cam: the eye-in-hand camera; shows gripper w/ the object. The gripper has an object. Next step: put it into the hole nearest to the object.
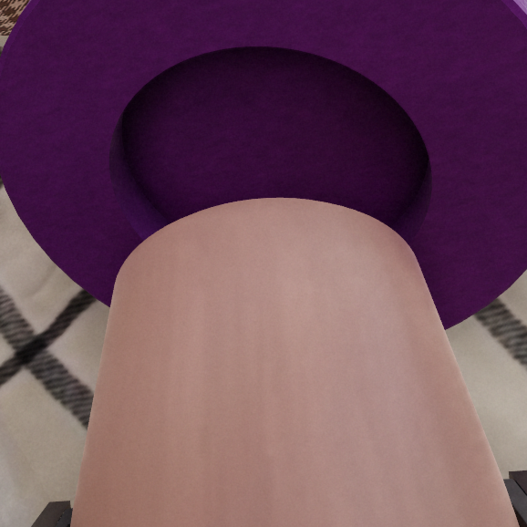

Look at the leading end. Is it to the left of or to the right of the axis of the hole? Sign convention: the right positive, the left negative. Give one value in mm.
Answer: 3
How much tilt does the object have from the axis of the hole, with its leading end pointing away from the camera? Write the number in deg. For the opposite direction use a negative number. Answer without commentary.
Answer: -6.2
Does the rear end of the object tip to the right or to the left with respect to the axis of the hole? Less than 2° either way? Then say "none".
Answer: Right
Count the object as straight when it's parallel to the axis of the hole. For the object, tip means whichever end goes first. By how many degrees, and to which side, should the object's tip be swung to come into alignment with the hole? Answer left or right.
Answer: 10.9 degrees, right
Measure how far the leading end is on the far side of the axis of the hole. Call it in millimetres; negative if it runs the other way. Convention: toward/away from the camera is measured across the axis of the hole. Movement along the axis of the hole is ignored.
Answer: 14
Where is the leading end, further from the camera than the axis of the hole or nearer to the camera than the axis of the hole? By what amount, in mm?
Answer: Further, 14 mm
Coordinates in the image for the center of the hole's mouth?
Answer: (265, 188)
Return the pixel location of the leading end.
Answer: (265, 291)
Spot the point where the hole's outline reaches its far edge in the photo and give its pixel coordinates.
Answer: (250, 294)
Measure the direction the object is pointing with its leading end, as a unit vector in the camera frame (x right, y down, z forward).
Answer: [-0.03, -0.78, 0.63]
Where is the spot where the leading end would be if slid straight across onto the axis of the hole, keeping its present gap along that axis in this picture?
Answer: (257, 239)
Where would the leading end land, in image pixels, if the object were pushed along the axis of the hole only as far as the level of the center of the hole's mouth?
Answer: (272, 240)
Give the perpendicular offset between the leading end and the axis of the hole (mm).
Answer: 14 mm
